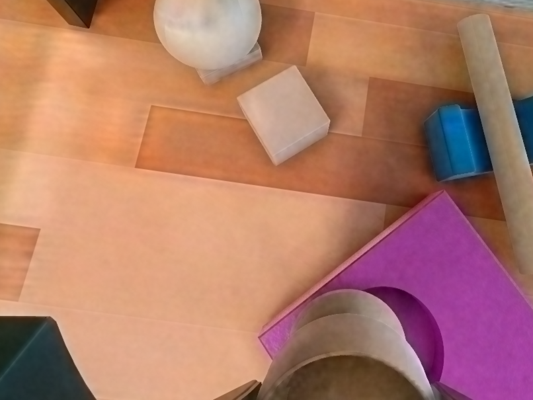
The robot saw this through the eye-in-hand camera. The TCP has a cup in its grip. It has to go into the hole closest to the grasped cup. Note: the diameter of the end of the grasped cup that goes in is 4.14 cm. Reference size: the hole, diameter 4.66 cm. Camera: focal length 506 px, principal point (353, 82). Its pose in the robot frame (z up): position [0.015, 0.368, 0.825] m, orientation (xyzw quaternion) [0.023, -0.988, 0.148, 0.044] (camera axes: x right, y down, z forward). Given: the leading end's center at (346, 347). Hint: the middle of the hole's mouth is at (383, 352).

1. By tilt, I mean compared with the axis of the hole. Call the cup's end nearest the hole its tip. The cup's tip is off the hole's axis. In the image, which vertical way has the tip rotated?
Up

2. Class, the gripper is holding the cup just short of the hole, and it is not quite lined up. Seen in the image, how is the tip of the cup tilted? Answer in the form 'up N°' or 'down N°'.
up 12°

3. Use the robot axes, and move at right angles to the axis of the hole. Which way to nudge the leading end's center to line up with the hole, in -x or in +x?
-x

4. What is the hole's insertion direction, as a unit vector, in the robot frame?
[0.00, 0.00, -1.00]

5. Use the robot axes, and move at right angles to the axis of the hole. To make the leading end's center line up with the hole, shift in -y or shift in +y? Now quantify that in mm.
+y, 4.1 mm

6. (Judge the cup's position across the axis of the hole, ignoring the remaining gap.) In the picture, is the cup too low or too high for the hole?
It's too high in the picture.

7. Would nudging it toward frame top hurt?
Yes

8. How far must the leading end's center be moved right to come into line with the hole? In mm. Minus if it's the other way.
14.9

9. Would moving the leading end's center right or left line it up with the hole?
Right

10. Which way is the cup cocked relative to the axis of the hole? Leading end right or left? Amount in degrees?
Right, 5°

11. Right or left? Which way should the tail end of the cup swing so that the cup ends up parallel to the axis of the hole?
Right

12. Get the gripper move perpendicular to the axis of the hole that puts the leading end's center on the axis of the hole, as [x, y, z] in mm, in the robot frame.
[-15.0, 4.1, 0.0]

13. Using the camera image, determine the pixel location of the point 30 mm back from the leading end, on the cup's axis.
(346, 393)

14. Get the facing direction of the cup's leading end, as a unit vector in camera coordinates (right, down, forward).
[-0.01, 0.08, 1.00]

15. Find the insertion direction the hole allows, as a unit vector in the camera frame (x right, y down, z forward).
[-0.09, 0.29, 0.95]

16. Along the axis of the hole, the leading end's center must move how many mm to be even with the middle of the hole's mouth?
Can't tell exactly when looking along the axis: roughly 5 to 28 mm. A side view would help.

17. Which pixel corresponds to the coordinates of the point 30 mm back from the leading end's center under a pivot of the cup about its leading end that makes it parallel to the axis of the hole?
(355, 369)

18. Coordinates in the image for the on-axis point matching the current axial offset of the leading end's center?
(389, 361)

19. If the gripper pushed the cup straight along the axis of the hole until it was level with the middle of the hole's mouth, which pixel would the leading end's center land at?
(343, 340)

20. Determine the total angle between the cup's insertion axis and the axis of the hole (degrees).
13°
